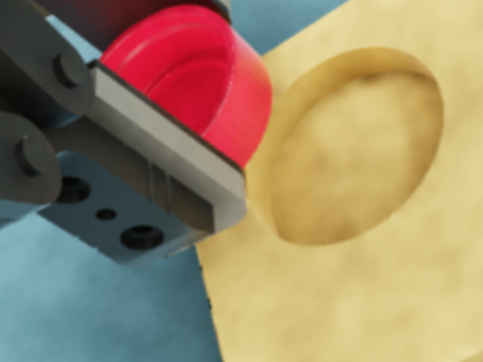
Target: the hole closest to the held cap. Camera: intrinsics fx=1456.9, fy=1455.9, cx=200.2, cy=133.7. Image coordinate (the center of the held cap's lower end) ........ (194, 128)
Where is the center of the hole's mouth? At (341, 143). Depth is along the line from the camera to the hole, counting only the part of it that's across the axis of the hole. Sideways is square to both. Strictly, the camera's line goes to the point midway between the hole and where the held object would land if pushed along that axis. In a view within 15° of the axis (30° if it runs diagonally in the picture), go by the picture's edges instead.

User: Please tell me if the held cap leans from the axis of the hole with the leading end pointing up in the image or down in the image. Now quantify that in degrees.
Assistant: up, 1.3 degrees
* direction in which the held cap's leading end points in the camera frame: [0.58, 0.47, 0.66]
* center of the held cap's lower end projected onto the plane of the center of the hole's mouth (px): (220, 150)
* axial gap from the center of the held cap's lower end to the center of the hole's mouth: 7.4 mm

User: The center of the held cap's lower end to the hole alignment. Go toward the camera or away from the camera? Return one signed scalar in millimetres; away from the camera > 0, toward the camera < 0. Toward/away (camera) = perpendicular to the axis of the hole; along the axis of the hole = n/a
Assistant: -19.9
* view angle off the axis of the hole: 44.4 degrees
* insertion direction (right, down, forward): [0.57, 0.49, 0.66]
